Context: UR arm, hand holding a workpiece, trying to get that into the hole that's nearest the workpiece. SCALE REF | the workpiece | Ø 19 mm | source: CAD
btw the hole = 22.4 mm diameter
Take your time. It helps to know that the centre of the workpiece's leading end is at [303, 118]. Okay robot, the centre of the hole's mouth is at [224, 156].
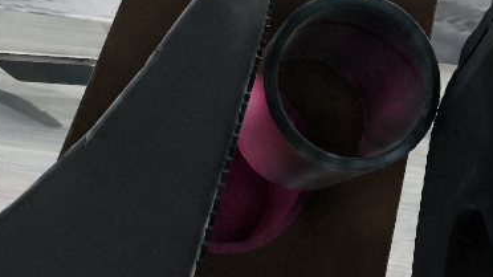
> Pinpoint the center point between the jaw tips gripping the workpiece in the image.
[365, 22]

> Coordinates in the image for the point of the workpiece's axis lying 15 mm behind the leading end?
[333, 96]

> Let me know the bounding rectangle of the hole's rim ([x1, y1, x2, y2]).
[137, 75, 304, 242]

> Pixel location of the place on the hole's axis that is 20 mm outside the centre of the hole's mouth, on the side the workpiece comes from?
[275, 110]

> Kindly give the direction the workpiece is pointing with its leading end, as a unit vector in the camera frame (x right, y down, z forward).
[-0.27, 0.24, 0.93]

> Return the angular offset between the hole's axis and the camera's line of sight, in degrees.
21

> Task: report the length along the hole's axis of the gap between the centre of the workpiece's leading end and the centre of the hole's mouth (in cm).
0.47

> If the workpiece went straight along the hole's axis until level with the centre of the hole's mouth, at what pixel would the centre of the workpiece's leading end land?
[291, 128]

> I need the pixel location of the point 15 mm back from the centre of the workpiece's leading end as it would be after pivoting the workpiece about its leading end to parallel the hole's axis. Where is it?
[350, 81]

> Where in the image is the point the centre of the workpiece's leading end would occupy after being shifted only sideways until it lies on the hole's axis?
[234, 146]

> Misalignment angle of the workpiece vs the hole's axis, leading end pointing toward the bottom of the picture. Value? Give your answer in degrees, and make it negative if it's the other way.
-8

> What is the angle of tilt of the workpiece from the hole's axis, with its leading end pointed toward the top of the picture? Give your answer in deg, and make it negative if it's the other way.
8

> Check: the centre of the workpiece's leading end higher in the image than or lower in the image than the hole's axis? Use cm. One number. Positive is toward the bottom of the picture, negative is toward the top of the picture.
-0.50

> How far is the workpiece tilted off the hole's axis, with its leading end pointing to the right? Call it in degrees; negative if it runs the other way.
8

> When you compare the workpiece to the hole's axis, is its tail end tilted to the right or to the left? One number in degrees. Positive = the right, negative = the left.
-8
